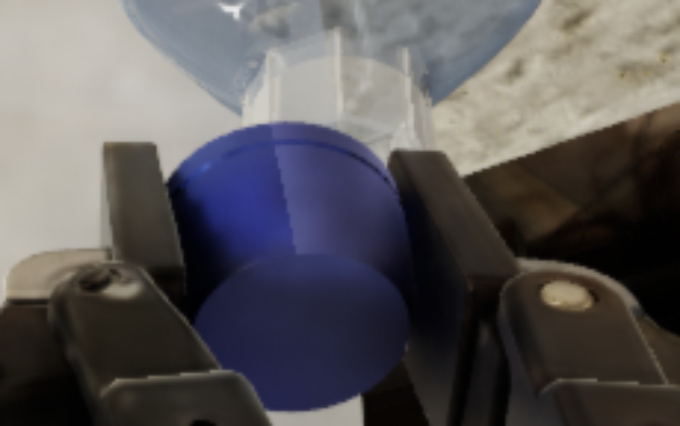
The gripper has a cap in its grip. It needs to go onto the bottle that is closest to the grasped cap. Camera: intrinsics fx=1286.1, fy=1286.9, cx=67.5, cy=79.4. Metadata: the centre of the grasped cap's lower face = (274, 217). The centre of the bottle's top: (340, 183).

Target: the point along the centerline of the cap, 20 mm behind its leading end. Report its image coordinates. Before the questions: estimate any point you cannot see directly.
(297, 327)

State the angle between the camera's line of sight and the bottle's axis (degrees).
46°

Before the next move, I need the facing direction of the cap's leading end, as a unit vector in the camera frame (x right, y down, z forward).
[0.00, -0.55, 0.84]

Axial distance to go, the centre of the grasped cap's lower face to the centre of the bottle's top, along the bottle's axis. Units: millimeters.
9 mm

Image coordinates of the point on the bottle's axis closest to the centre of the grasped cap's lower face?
(342, 235)

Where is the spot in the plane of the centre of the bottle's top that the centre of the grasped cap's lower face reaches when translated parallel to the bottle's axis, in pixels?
(274, 165)

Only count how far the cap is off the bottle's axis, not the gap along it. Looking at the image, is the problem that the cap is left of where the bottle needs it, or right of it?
It's left of it.

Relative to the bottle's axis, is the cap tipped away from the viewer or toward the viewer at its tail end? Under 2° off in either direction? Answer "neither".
toward

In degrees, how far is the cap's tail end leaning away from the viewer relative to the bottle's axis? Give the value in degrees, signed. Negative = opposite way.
-8

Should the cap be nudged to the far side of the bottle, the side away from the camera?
Yes

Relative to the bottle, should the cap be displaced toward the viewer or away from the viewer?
Away from the viewer

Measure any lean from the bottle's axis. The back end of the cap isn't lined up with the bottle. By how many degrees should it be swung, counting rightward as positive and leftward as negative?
-8°

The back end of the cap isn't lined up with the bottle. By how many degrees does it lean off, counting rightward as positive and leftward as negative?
+8°
